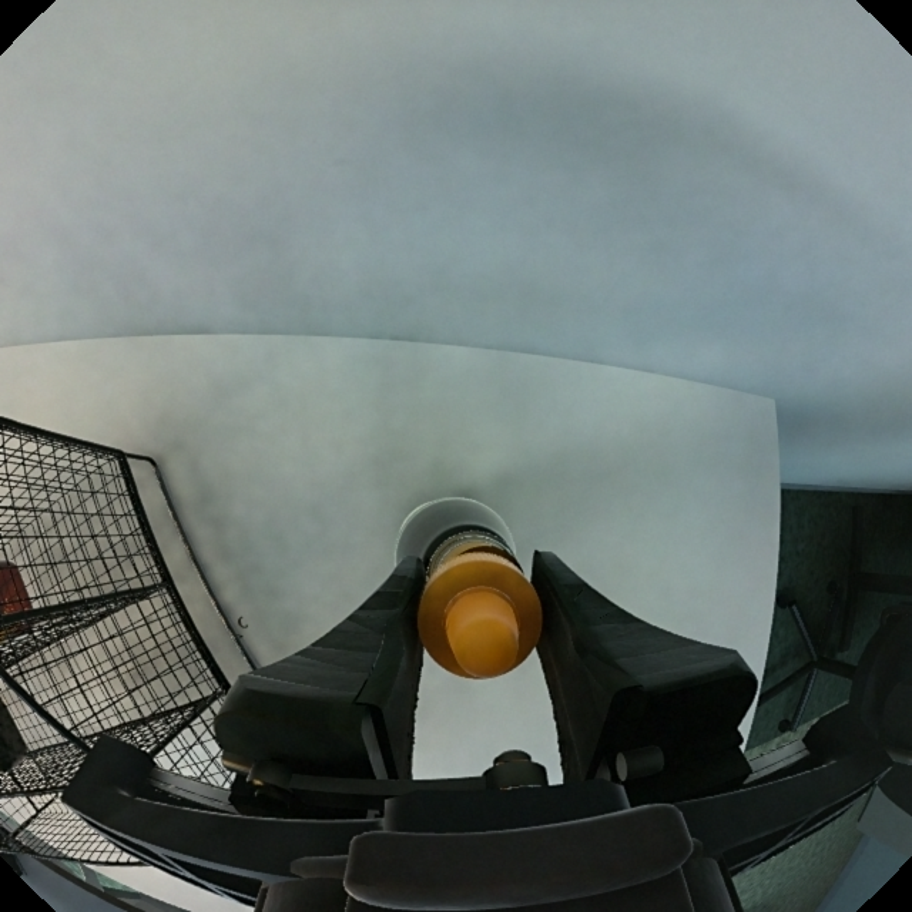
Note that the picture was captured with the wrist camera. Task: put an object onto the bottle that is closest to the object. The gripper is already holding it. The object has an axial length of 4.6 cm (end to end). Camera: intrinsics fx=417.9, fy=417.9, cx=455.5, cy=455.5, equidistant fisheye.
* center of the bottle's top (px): (483,588)
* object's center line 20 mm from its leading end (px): (481,623)
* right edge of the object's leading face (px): (533,606)
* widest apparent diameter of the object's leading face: 113 px
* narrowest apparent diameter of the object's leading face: 108 px
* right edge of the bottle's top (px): (525,586)
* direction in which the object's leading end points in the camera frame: [0.01, 0.17, 0.98]
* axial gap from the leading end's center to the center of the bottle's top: 6.0 mm
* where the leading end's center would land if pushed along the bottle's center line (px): (474,603)
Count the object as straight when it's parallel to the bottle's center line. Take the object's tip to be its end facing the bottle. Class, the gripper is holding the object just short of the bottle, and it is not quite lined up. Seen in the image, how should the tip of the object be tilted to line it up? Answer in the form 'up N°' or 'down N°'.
up 3°
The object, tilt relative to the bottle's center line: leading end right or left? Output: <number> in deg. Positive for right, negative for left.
7
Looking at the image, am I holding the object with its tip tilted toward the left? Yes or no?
No
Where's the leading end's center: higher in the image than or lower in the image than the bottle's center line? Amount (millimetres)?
4.5 mm lower
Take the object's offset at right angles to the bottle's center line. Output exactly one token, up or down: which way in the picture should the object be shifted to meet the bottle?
up
